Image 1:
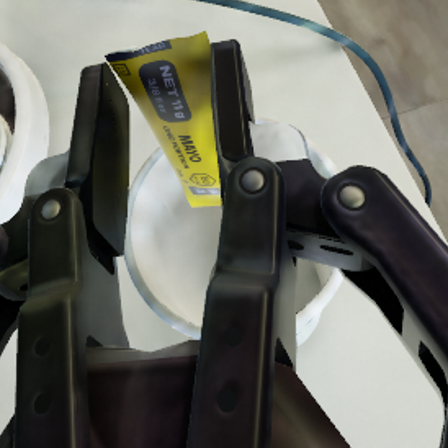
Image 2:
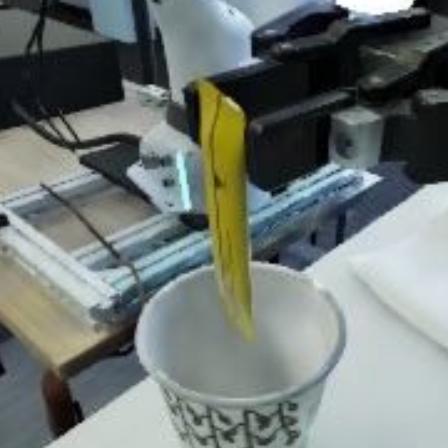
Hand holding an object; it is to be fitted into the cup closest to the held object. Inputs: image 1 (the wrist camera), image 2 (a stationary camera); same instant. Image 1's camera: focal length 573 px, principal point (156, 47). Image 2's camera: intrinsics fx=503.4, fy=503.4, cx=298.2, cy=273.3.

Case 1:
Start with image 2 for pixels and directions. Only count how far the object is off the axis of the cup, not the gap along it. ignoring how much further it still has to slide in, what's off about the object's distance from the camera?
it's too close
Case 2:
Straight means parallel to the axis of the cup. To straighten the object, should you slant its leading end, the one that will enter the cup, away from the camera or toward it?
toward
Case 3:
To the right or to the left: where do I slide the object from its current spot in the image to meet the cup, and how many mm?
To the right, 3.2 mm
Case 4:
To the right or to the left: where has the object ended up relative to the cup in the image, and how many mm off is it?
To the left, 3.2 mm
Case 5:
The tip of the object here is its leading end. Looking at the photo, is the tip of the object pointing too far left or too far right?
It's pointing too far right.
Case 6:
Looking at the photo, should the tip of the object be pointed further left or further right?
It should be pointed further left.
